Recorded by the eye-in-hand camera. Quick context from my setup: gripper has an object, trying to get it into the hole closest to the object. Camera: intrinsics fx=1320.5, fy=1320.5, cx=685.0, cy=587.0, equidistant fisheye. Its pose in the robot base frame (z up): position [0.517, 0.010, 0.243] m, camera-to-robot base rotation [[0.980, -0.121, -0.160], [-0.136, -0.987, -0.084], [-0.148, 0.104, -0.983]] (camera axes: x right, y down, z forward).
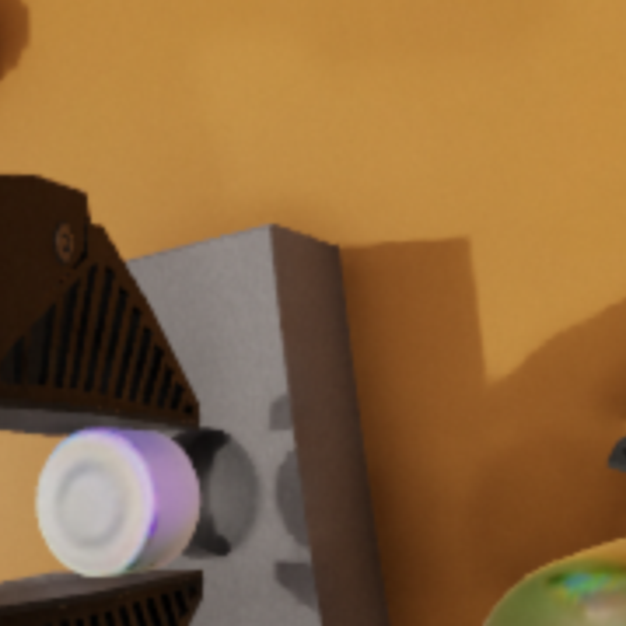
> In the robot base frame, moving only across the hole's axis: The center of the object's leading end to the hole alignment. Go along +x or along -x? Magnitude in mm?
-x, 2.8 mm
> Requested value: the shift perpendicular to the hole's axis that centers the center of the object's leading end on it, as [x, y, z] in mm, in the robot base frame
[-2.8, 0.5, 0.0]
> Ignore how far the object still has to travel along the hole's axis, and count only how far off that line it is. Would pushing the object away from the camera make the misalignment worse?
No
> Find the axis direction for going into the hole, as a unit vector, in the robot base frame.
[0.00, 0.00, -1.00]
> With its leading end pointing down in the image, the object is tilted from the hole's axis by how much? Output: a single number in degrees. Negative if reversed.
1
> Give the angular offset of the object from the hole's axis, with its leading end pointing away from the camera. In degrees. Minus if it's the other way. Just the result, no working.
1
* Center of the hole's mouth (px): (201, 493)
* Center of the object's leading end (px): (142, 500)
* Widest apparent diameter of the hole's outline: 132 px
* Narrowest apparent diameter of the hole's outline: 112 px
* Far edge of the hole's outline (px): (146, 498)
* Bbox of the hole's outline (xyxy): [146, 427, 259, 559]
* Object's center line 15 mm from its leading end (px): (93, 502)
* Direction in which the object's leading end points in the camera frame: [0.13, -0.09, 0.99]
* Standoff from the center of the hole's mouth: 25.1 mm
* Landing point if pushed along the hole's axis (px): (215, 493)
